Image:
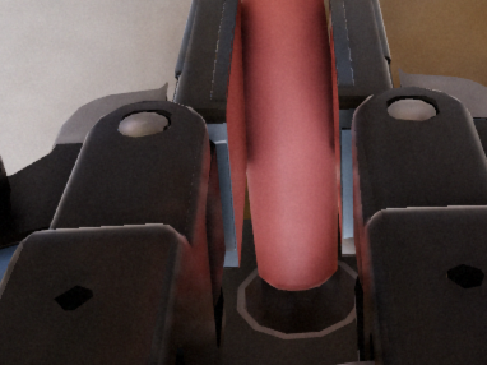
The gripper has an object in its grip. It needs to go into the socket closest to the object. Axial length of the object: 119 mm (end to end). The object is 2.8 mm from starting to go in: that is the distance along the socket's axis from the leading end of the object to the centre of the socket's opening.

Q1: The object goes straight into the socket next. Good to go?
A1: Not yet. Swing the object's rear end 20 degrees towards the camera, pivoting on its leading end. Then push it straight in.
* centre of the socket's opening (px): (301, 294)
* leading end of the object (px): (298, 281)
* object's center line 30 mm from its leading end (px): (288, 81)
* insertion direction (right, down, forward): [0.03, 0.91, 0.42]
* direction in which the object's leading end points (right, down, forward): [0.04, 0.99, 0.09]
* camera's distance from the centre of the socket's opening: 13.6 cm
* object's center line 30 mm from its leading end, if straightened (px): (287, 101)
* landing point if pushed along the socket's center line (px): (299, 296)
